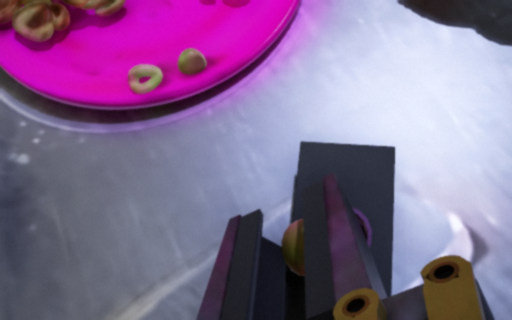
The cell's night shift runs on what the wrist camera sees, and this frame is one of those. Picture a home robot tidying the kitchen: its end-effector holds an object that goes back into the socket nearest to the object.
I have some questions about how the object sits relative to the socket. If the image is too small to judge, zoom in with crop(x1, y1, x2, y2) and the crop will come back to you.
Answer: crop(220, 140, 400, 320)
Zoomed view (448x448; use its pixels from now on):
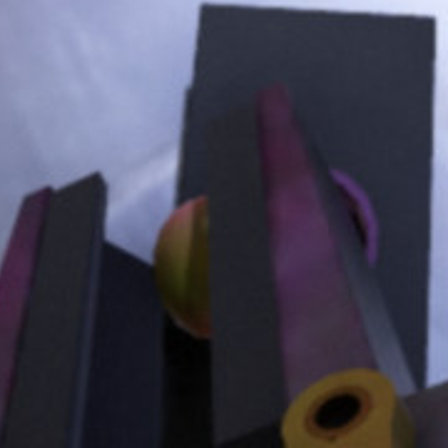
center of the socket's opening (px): (304, 247)
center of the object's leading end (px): (216, 268)
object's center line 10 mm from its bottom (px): (207, 251)
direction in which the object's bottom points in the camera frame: [0.21, 0.39, 0.90]
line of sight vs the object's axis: 16°
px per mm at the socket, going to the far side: 6.7
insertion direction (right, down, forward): [0.13, 0.42, 0.90]
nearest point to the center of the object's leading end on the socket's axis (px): (305, 240)
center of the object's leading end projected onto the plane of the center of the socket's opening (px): (217, 275)

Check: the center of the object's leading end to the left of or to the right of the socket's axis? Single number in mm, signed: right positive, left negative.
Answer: -13

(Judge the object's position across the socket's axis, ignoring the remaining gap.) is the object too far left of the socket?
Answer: yes

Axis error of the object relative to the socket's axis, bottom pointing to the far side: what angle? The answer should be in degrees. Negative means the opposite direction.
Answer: 2

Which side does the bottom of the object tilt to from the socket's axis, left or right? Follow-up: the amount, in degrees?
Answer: 5° right

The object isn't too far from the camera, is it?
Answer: No, it isn't.
